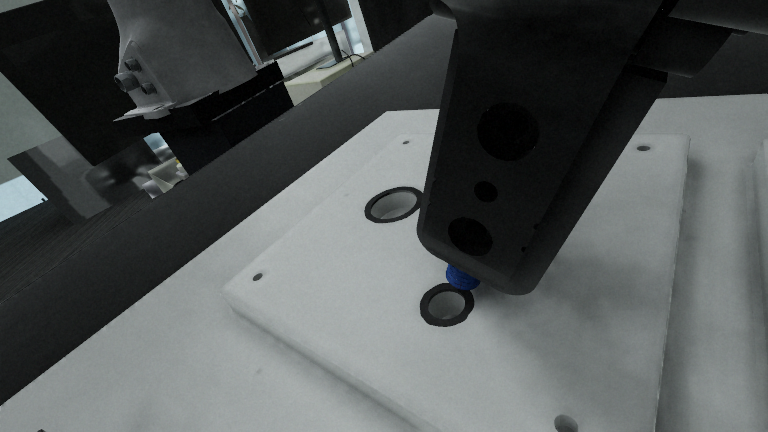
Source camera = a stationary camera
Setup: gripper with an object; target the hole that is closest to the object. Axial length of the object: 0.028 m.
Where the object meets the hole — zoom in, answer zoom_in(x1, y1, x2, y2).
zoom_in(410, 230, 530, 350)
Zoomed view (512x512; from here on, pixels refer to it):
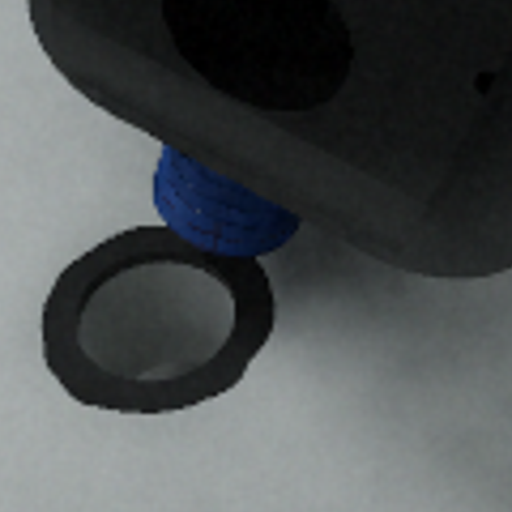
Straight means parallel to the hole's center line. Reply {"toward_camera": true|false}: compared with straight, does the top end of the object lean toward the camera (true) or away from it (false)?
{"toward_camera": true}
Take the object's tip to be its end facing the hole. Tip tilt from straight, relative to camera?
7° away from the camera.
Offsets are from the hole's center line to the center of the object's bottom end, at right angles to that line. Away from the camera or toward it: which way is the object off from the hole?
away
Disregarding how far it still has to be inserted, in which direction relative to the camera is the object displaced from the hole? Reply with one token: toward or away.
away
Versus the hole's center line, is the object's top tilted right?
yes
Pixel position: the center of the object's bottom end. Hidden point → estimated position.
[224, 201]
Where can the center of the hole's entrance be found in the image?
[153, 313]
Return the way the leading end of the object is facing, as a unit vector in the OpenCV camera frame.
[-0.08, 0.75, 0.66]
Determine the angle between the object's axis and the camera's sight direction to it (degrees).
42 deg
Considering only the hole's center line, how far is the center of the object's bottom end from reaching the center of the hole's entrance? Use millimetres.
3 mm
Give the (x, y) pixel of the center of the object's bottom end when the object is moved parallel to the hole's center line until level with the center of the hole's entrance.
[234, 243]
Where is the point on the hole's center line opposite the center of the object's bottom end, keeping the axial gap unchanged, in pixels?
[141, 271]
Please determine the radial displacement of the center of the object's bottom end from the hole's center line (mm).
6 mm
